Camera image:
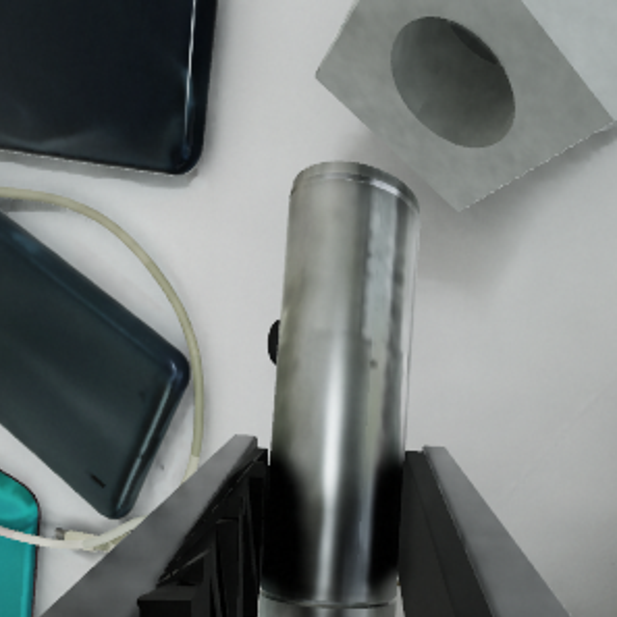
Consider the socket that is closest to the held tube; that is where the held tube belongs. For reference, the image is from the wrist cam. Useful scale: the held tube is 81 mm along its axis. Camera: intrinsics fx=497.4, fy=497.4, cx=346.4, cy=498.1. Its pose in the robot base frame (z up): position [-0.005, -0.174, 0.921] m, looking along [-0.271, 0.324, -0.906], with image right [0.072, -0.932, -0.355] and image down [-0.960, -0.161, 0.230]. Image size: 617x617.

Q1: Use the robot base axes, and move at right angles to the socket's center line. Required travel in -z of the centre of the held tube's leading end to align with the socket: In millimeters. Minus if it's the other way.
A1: +2.0

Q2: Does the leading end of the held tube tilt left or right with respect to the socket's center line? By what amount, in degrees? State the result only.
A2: Left, 21 degrees

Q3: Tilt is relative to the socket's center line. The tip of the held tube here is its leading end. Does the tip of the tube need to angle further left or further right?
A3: Further right

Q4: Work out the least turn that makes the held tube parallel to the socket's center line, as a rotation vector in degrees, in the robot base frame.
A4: [-6, 7, -19]

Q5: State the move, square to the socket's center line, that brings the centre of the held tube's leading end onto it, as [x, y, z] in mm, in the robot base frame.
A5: [-2.4, -4.9, -2.0]

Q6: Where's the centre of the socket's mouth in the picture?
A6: [452, 90]

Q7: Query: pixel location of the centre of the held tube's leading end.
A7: [357, 202]

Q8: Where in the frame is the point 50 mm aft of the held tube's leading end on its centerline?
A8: [331, 490]

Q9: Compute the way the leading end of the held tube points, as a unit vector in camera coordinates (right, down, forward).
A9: [0.09, -1.00, 0.01]

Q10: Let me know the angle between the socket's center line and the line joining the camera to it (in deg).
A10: 50 degrees

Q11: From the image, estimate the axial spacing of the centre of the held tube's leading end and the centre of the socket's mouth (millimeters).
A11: 25.8 mm

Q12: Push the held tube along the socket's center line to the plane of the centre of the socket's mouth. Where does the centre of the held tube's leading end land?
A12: [424, 71]
